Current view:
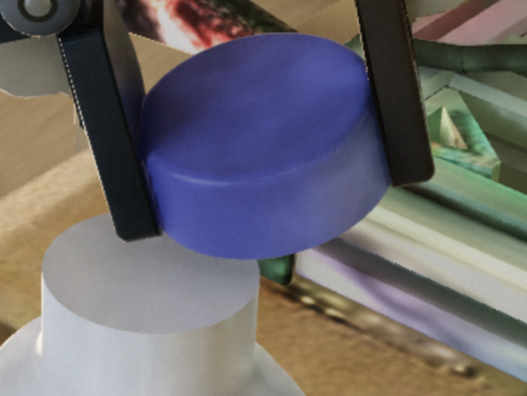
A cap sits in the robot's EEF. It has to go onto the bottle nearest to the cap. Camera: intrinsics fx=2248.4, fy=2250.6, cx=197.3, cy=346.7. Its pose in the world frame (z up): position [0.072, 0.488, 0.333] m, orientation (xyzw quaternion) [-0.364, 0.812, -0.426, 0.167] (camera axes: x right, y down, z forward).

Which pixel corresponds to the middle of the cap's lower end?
(272,179)
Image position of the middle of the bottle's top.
(150,268)
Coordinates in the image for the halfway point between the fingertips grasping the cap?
(275,188)
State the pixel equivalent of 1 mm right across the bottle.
6.3
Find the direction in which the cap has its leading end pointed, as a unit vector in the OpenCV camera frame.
[0.22, 0.73, 0.65]
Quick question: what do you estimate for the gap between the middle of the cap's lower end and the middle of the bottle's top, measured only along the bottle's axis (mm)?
14
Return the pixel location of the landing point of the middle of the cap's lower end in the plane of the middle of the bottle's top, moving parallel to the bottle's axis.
(267,254)
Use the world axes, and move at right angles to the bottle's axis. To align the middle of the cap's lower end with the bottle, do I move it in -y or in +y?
+y
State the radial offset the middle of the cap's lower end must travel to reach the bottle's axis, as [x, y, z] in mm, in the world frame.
[9.1, 17.1, 0.0]
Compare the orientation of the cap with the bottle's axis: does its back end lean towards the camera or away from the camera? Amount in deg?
6 deg towards
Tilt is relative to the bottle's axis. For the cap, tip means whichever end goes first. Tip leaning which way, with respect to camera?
Away from the camera.
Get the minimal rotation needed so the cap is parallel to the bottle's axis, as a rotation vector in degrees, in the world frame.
[15, -6, 0]
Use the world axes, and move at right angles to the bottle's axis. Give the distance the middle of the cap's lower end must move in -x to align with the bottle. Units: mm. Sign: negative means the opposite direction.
-9
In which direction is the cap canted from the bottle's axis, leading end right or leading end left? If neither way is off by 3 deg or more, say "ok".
Right
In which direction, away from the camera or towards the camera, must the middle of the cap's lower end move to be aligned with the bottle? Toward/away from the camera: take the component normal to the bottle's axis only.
Towards
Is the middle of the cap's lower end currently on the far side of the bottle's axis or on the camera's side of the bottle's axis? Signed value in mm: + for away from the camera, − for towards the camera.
6
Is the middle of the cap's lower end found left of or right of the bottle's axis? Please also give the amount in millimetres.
19 mm right
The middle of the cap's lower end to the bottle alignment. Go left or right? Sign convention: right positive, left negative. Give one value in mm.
-19
